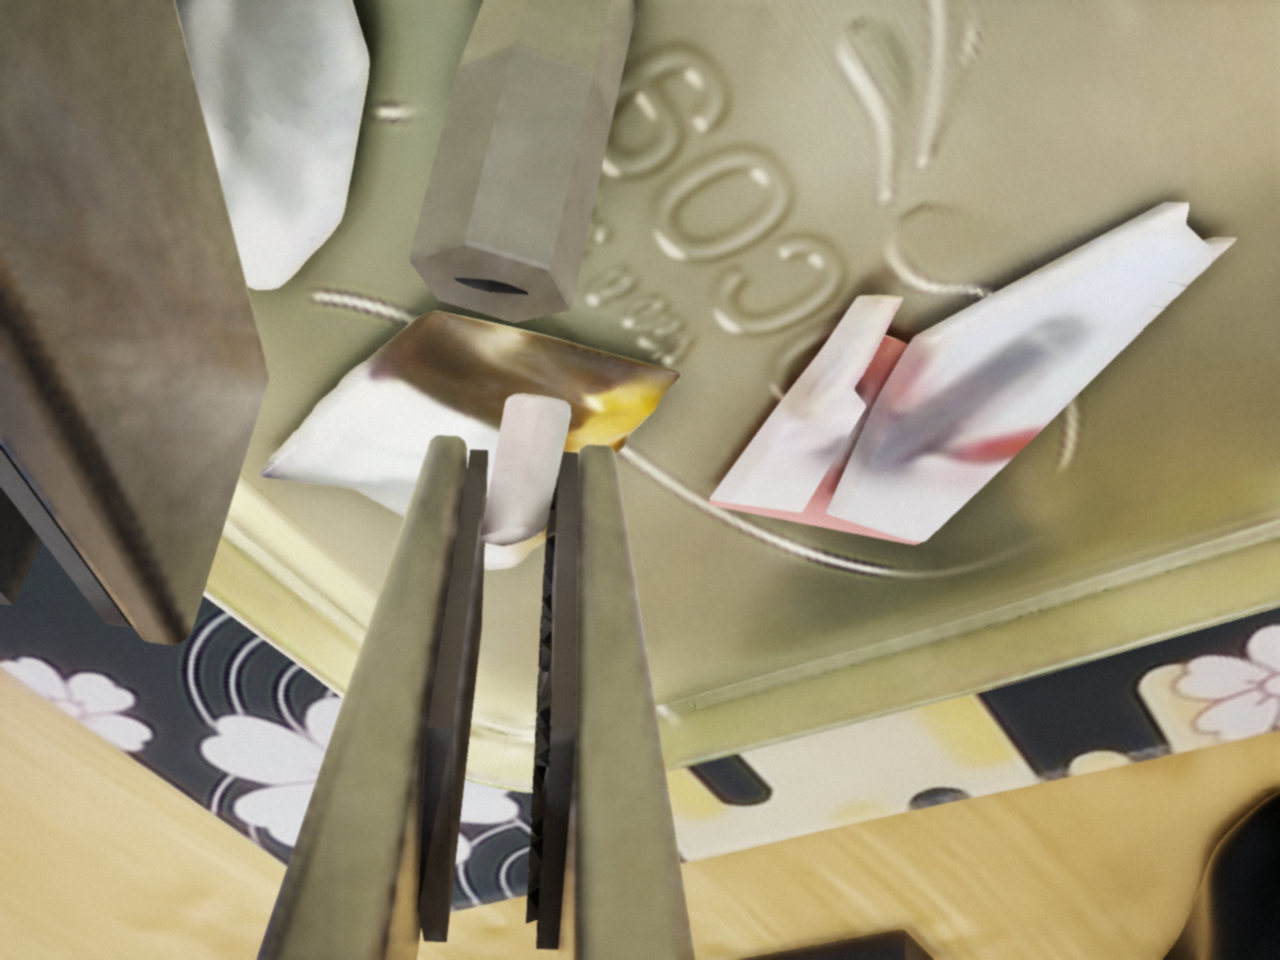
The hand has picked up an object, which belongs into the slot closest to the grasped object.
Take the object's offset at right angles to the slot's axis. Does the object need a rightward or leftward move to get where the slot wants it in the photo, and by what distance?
Leftward, 8 mm

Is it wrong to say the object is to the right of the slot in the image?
No

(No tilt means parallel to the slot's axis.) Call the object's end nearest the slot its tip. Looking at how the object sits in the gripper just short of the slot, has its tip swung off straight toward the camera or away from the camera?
Its tip has swung 3.5° toward the camera.

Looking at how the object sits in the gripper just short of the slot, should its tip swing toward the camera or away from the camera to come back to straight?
Its tip should swing 3.5° away from the camera.

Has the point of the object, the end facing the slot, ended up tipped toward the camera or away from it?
Toward the camera
